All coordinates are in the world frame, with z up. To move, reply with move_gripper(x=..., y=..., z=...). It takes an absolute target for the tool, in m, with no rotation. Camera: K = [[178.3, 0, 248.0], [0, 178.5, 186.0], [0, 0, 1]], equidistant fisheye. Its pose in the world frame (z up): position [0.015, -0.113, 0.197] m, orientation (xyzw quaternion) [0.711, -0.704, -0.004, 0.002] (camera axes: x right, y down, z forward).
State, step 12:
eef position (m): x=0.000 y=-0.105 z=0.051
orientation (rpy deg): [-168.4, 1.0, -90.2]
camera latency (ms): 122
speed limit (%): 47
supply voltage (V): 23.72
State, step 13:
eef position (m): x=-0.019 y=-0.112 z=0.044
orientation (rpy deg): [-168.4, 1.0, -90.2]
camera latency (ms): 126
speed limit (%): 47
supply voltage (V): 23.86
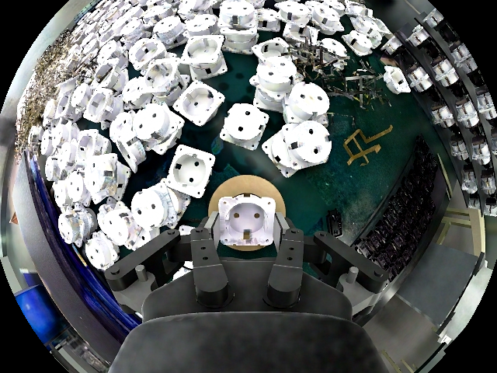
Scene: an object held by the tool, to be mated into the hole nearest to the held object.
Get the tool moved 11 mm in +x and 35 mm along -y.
move_gripper(x=-0.008, y=-0.147, z=0.044)

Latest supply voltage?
23.86 V

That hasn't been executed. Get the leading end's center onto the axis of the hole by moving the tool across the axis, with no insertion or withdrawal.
move_gripper(x=-0.019, y=-0.112, z=0.044)
